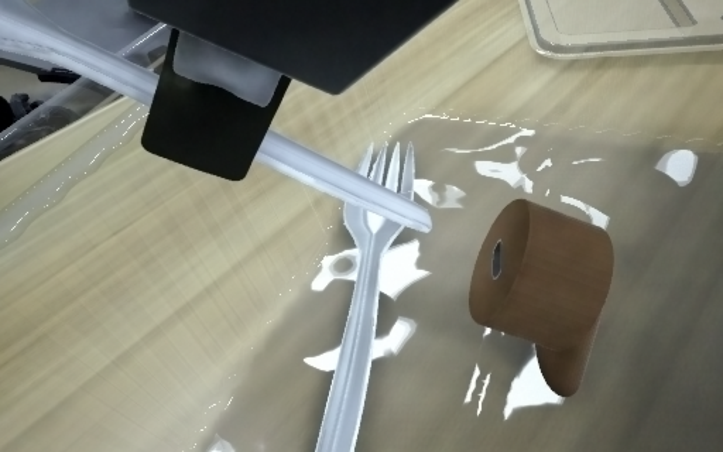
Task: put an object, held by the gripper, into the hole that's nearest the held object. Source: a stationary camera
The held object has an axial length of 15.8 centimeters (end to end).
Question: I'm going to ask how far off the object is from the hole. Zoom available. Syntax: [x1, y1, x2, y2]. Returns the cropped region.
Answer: [320, 150, 560, 390]
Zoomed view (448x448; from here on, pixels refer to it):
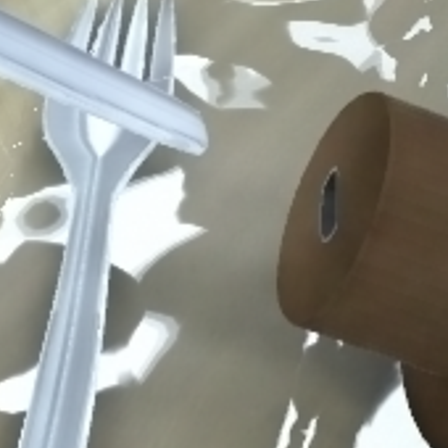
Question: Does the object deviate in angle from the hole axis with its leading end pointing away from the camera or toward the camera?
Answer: Away
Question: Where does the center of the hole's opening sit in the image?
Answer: x=328, y=205
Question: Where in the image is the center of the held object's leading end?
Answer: x=204, y=136
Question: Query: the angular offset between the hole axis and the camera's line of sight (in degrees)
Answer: 71 degrees
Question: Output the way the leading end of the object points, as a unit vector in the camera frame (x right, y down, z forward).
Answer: [0.84, 0.34, 0.43]
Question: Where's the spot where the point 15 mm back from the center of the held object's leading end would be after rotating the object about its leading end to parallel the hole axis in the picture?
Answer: x=103, y=100
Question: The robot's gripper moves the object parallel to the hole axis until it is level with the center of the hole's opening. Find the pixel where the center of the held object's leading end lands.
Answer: x=334, y=183
